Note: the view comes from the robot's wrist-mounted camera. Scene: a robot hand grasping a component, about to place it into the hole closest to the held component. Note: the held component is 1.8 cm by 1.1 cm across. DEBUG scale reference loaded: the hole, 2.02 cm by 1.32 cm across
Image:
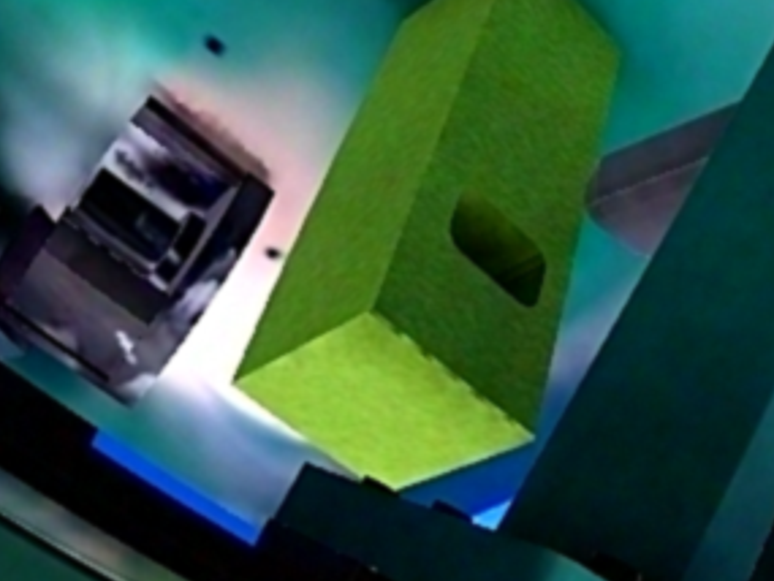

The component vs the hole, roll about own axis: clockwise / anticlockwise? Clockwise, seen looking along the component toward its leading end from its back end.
anticlockwise
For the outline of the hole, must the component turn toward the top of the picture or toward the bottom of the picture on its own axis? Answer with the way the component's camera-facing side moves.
up
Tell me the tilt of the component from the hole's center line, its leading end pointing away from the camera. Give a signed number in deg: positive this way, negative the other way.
3
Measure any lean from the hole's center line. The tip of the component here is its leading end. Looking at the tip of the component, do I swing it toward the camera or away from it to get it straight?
Toward
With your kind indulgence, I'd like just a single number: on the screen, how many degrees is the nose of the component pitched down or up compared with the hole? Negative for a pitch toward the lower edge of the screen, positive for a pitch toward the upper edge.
+5°
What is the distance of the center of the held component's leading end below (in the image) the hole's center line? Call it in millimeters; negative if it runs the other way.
3.6
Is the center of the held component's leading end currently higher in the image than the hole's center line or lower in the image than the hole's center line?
lower
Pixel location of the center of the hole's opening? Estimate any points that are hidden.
[499, 247]
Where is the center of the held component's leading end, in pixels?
[615, 215]
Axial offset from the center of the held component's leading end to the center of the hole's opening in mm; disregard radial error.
22.0 mm
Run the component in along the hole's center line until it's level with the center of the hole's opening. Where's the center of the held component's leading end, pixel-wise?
[508, 269]
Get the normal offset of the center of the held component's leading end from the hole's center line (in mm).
3.7
